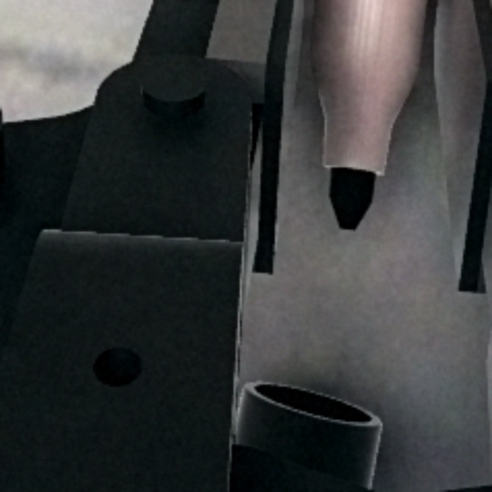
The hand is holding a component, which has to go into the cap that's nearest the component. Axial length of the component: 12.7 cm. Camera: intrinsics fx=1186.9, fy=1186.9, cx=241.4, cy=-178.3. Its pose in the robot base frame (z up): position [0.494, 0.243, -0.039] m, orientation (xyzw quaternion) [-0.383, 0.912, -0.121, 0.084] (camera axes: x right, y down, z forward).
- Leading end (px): (347, 229)
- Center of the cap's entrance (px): (312, 403)
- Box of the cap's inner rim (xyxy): [254, 384, 371, 422]
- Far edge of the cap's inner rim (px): (314, 393)
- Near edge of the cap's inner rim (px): (310, 414)
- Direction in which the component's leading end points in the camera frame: [-0.13, 0.93, -0.33]
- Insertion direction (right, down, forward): [-0.23, 0.94, -0.27]
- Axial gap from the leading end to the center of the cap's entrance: 18.4 mm
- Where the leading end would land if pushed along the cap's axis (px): (309, 418)

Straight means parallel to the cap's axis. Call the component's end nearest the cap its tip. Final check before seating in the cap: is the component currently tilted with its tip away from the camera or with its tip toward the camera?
It is tilted with its tip 3.0° toward the camera.

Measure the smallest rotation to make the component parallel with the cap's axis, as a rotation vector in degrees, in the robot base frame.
[-3, -2, -6]

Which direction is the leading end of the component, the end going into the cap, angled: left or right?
right

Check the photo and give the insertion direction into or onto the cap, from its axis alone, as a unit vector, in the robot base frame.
[-0.54, 0.84, 0.00]

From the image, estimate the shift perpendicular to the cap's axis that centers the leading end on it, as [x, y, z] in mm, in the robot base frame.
[-0.2, -0.1, -9.0]

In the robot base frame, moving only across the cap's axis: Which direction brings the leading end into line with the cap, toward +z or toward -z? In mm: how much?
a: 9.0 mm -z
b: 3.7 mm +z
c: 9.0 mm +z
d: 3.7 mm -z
a

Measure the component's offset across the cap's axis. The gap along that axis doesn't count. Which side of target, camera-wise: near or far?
Near.
